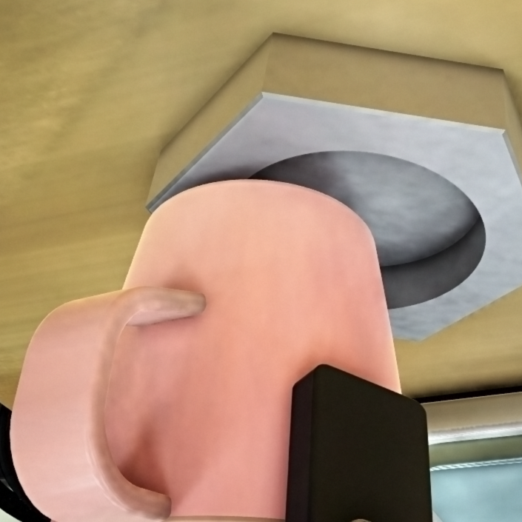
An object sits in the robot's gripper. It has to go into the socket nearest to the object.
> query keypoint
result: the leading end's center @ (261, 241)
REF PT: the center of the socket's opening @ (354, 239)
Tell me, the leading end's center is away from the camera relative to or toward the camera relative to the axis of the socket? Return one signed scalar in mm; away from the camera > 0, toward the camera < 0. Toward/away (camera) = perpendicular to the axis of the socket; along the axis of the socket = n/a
0
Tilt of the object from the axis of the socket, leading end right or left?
left
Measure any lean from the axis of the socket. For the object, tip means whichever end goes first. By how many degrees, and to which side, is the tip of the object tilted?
4° to the left
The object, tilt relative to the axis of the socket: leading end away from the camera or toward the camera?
toward
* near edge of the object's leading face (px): (264, 175)
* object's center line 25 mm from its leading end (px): (252, 352)
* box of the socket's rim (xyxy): [224, 150, 485, 310]
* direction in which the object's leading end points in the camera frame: [0.01, -0.85, 0.53]
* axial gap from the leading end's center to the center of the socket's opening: 4 mm
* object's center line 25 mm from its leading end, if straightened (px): (243, 346)
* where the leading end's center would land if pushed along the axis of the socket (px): (263, 227)
